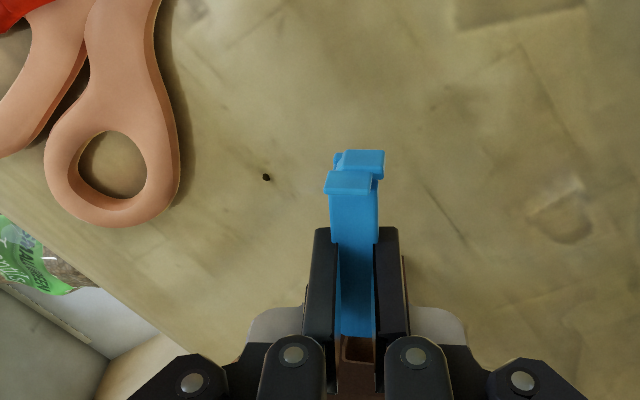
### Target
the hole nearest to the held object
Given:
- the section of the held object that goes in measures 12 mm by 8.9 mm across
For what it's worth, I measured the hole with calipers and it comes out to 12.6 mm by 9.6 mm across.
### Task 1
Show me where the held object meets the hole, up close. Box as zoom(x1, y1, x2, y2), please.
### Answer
zoom(270, 170, 470, 370)
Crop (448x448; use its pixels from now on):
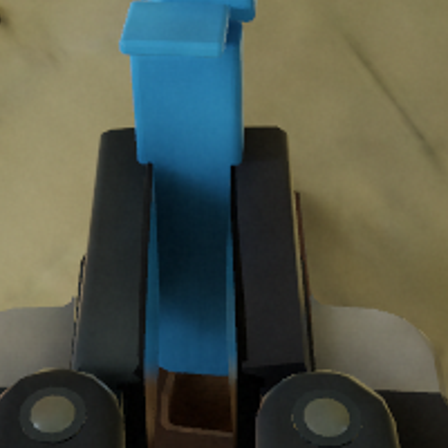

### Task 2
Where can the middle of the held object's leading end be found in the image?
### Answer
[201, 350]

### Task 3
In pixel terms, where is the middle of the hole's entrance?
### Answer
[214, 401]

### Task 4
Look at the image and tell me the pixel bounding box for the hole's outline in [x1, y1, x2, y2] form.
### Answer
[168, 369, 261, 434]

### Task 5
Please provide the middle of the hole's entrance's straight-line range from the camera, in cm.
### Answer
16.1 cm

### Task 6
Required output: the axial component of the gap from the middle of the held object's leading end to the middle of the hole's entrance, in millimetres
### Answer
8.0 mm

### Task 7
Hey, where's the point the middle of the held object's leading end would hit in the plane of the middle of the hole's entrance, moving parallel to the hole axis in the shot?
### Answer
[192, 388]

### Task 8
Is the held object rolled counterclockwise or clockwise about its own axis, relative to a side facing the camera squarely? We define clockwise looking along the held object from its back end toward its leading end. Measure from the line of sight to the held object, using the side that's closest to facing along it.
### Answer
Clockwise

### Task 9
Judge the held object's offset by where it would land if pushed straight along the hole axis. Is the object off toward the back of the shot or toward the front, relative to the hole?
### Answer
Toward the back

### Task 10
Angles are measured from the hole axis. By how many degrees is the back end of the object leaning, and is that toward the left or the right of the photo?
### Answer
11°, toward the left.

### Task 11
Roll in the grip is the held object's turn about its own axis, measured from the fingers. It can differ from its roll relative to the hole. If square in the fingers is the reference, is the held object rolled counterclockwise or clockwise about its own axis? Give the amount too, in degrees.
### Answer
Clockwise, 5 deg

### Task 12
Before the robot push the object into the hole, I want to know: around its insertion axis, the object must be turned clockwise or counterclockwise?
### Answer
Counterclockwise

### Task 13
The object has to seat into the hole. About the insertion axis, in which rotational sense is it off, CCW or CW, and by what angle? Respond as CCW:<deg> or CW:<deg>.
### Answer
CW:6
